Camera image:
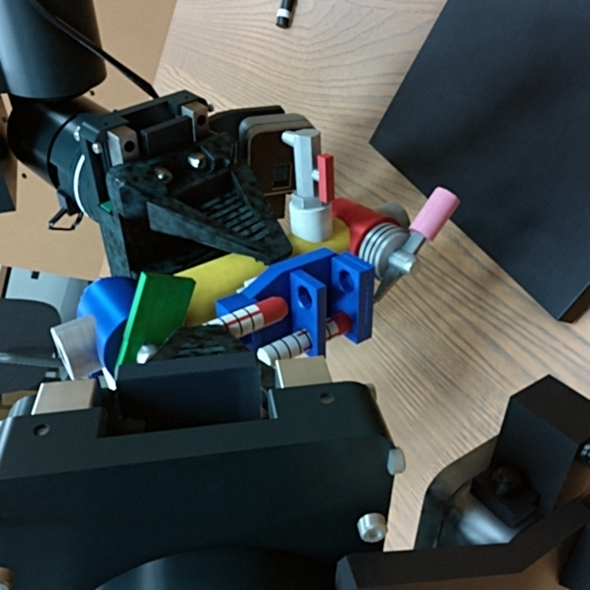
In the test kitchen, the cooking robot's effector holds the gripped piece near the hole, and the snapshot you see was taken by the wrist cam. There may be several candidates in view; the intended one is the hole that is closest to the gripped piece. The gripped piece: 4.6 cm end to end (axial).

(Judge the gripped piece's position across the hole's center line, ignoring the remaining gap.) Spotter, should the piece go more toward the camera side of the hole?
No
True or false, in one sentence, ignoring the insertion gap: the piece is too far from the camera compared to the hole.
False, it is not too far from the camera.
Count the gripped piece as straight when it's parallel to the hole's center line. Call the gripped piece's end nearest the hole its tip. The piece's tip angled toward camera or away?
away
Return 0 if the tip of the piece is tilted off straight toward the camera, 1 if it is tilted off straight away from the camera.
1
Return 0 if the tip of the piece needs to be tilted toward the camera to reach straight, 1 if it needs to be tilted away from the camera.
0
